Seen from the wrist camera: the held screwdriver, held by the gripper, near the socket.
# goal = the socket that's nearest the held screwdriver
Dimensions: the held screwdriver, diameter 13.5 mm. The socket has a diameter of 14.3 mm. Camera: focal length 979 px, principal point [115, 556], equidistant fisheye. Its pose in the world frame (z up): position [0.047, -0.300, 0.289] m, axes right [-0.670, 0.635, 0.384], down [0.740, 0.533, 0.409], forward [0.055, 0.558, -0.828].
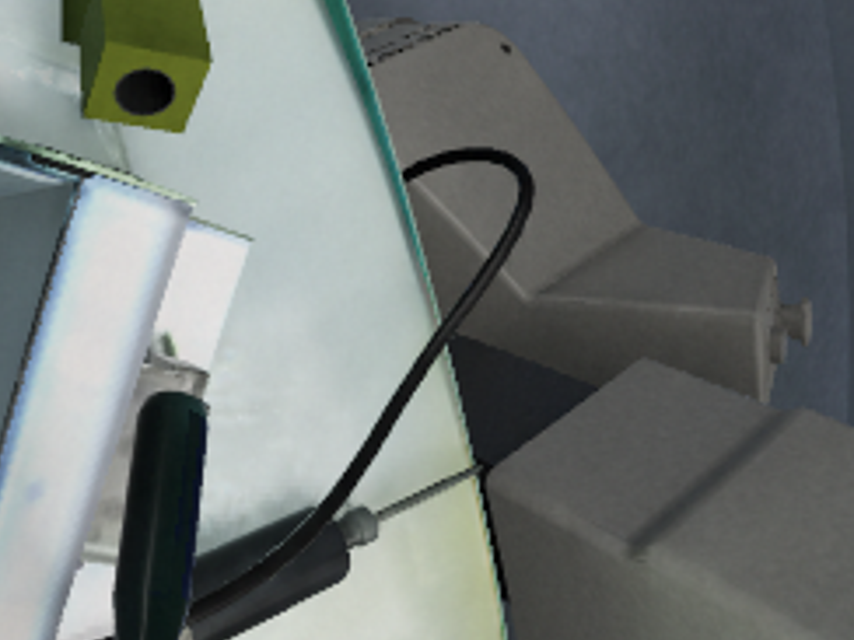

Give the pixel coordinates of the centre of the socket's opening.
[145, 92]
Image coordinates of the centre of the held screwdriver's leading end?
[175, 398]
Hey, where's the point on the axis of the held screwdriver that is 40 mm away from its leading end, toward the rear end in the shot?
[150, 602]
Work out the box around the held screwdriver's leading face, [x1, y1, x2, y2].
[144, 383, 205, 411]
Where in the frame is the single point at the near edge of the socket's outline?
[142, 70]
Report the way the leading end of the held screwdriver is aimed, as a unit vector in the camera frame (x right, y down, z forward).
[0.13, -0.95, 0.29]
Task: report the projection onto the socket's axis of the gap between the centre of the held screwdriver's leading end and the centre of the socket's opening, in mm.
99 mm
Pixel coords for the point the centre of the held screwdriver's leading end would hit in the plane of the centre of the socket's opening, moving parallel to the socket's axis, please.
[142, 83]
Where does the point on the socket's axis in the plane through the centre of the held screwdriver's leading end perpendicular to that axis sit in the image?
[178, 407]
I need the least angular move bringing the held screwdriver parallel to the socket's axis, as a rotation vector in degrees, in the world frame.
[2, -13, 3]
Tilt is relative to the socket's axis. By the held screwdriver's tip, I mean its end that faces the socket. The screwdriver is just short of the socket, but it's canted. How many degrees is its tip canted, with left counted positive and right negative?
-10.9°
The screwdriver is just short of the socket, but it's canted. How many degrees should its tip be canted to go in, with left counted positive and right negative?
+10.9°
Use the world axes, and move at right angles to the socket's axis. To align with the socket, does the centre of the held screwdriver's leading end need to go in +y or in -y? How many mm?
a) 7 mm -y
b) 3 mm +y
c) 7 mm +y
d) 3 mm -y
b
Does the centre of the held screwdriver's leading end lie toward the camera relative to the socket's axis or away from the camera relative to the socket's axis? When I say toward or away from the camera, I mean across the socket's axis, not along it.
toward
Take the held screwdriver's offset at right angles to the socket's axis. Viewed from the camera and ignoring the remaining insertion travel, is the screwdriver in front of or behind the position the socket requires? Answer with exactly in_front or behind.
in_front
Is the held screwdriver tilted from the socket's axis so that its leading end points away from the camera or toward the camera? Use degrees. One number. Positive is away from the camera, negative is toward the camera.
-7.6
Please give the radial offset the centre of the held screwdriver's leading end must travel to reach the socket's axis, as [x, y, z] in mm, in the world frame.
[0.6, 2.8, -1.5]
